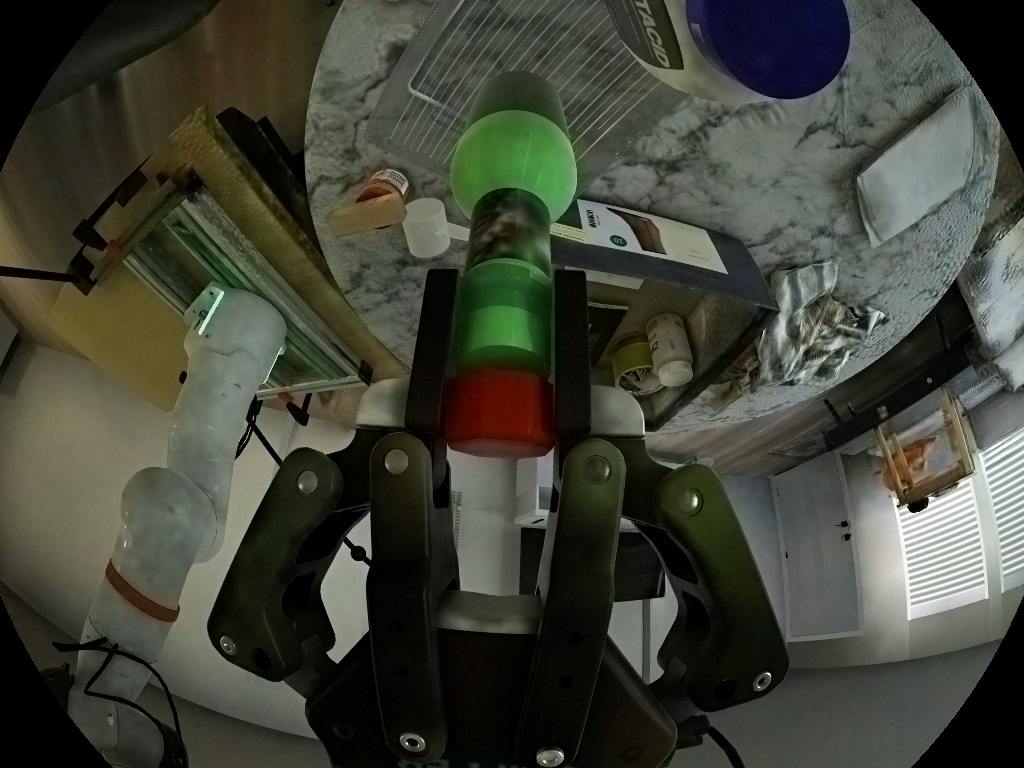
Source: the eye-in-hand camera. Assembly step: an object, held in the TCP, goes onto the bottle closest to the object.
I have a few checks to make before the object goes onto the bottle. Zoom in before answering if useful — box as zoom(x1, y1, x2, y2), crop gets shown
zoom(420, 300, 590, 470)
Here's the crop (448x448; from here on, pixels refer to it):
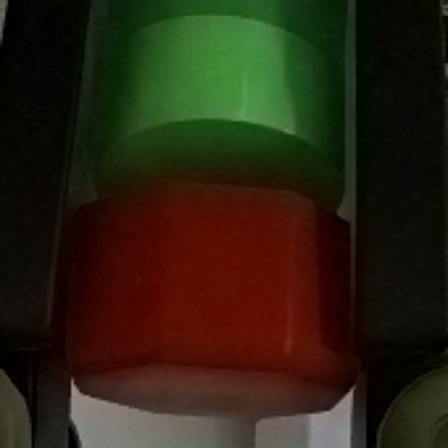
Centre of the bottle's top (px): [217, 193]
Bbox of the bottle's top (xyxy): [91, 117, 345, 254]
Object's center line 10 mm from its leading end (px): [211, 353]
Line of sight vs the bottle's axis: 58°
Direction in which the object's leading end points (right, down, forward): [0.04, -0.93, 0.37]
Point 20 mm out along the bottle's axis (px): [206, 414]
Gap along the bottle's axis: 4.3 mm
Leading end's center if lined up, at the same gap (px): [215, 237]
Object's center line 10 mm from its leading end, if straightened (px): [211, 347]
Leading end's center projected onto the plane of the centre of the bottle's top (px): [219, 194]
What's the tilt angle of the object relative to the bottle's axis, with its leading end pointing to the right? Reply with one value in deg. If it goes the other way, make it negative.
0
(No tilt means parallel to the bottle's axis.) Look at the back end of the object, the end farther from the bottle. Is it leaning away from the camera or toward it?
Away
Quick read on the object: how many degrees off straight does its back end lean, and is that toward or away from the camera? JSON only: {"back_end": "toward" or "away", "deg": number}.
{"back_end": "away", "deg": 9}
